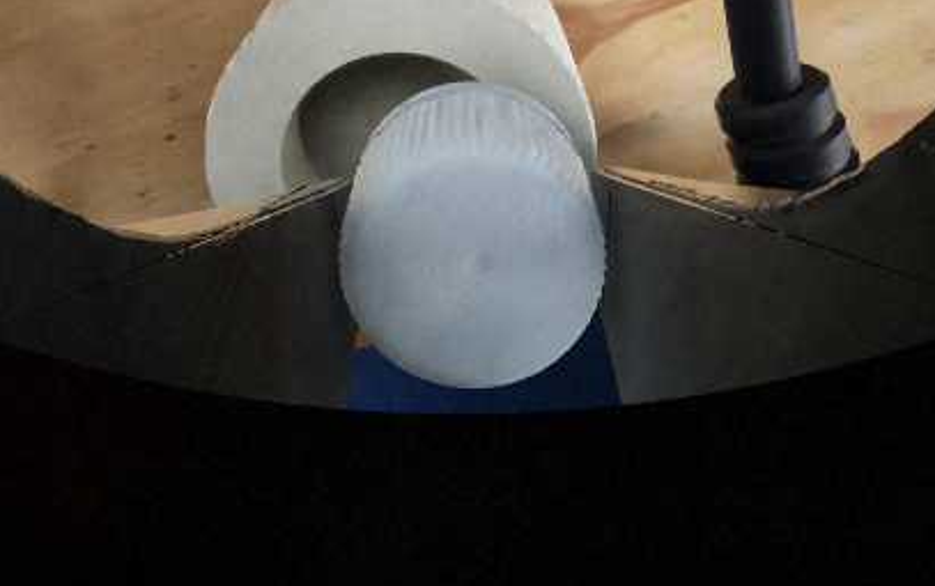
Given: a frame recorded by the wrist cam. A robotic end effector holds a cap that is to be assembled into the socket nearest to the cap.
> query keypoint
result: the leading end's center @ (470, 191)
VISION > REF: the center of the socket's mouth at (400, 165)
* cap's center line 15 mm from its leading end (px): (471, 239)
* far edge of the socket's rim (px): (396, 270)
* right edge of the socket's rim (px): (519, 170)
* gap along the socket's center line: 2 mm
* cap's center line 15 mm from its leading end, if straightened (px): (472, 249)
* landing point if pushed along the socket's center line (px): (470, 182)
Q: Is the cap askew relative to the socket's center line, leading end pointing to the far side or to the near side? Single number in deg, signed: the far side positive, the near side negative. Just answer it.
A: 5
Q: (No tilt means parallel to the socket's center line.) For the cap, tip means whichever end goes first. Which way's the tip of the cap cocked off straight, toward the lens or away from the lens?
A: Away
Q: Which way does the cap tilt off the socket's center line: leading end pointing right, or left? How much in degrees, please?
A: 1° right
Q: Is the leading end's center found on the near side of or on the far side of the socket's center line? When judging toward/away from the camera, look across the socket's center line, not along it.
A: far side
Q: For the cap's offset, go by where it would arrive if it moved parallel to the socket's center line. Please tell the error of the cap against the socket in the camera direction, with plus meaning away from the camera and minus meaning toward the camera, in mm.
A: +2 mm
